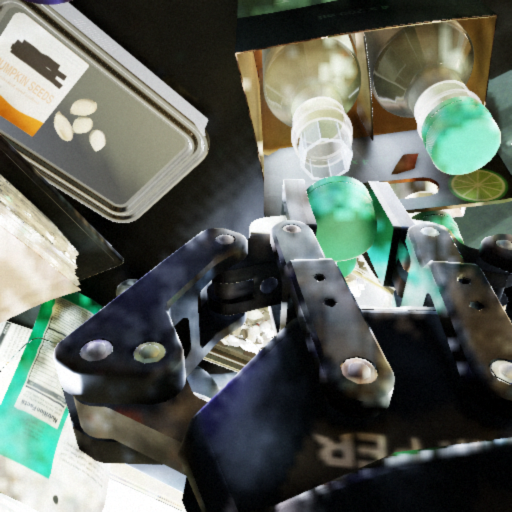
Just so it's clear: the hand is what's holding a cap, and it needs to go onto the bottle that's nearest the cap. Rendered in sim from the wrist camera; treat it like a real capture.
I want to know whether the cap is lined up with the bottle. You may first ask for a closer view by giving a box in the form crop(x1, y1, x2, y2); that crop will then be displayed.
crop(270, 130, 420, 280)
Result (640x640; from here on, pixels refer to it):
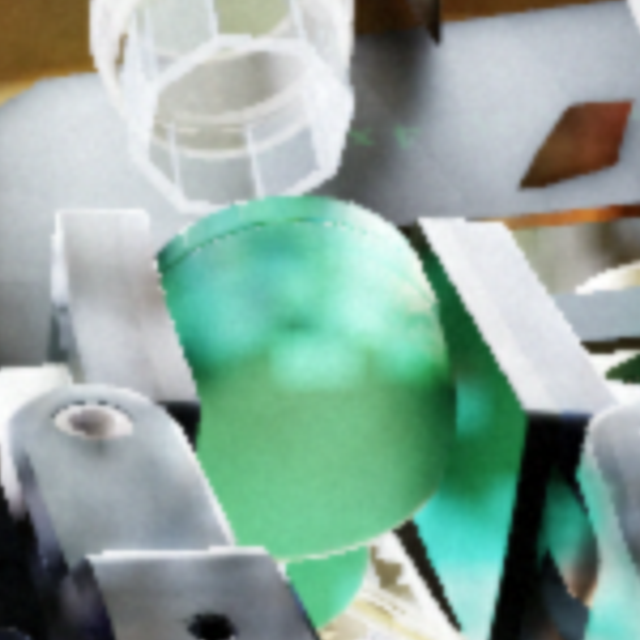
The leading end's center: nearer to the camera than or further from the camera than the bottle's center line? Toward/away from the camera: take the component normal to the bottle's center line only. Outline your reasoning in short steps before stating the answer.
Leading end at [275, 314], bottle at [241, 130]
Gap along the axis ≈ 24.0 mm
Pushed straight on, it lands at [244, 151]
Its miss has a component of 21.0 px further from the camera
Scale that way ≈ 8.97 px/mm
Offset = 21.0 / 8.97 = 2.3 mm
=> further
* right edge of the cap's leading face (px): [425, 283]
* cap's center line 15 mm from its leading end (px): [298, 435]
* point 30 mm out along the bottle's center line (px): [281, 338]
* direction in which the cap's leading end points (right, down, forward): [0.00, -0.72, 0.69]
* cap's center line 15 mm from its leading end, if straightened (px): [298, 433]
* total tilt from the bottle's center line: 1°
